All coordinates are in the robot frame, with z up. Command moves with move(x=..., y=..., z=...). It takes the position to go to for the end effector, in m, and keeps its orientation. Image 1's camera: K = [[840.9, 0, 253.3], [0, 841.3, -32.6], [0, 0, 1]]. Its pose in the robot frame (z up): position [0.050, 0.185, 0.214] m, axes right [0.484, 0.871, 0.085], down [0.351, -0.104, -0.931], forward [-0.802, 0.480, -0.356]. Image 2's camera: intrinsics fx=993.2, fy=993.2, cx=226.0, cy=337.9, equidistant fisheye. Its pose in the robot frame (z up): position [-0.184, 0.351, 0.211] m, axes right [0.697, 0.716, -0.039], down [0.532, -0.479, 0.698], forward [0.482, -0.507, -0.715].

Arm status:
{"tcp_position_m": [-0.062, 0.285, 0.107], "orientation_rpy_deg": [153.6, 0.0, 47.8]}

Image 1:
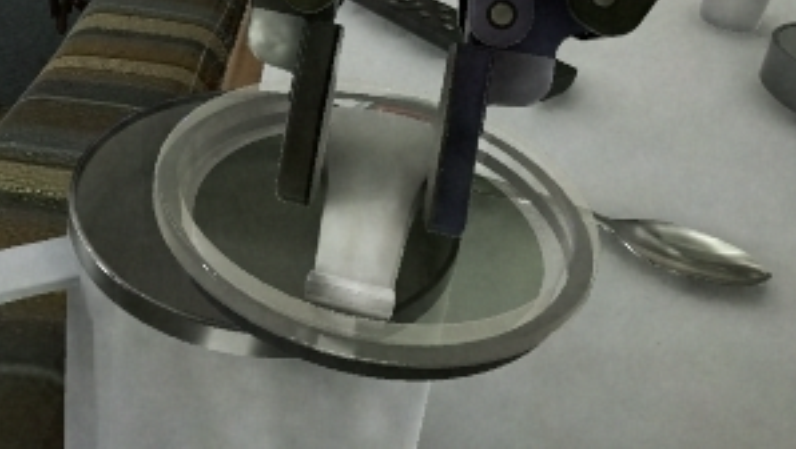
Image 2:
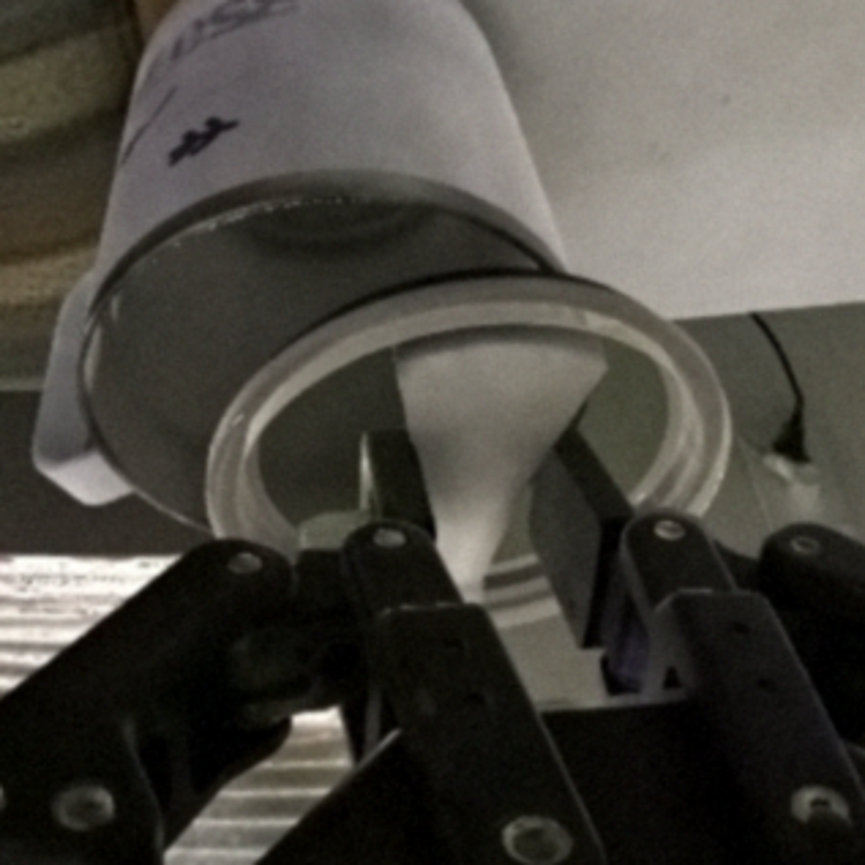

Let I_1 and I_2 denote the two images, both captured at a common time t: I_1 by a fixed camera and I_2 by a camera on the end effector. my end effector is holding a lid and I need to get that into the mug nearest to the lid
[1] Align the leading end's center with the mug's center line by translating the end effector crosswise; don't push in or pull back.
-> move(x=-0.084, y=0.274, z=0.107)

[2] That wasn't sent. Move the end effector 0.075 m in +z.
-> move(x=-0.062, y=0.285, z=0.182)

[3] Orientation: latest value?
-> [153.6, 0.0, 47.8]
